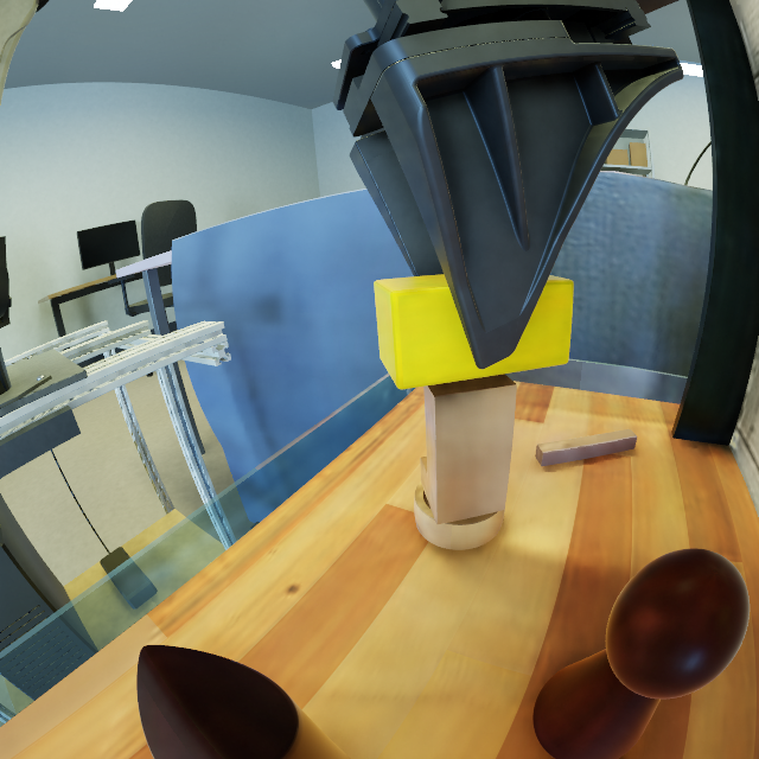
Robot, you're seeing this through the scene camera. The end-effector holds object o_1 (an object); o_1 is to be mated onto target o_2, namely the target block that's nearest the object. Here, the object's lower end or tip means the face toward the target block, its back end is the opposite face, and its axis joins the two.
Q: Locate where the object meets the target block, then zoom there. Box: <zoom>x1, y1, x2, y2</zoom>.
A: <zoom>380, 240, 670, 530</zoom>
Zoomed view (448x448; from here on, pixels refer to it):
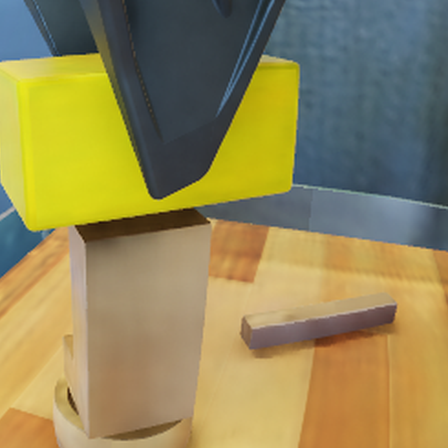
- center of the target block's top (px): (139, 218)
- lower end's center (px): (145, 188)
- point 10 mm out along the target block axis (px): (139, 175)
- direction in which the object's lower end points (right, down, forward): [0.08, 0.92, 0.38]
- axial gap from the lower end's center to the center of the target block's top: 7.3 mm
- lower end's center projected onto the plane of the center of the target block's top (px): (145, 218)
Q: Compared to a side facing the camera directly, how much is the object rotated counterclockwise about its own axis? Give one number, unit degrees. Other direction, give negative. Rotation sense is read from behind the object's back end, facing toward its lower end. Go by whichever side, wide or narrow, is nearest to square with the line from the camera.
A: 24
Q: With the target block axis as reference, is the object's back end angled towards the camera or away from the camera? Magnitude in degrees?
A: 0 deg
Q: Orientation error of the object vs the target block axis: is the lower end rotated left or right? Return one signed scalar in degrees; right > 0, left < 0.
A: -1
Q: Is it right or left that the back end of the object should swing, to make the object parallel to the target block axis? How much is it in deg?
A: left, 1 deg
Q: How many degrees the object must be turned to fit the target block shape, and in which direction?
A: 2° clockwise
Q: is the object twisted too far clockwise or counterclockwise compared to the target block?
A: counterclockwise
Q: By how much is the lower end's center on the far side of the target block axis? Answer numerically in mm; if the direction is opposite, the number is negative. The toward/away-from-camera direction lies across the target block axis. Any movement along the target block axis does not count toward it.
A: -0.4
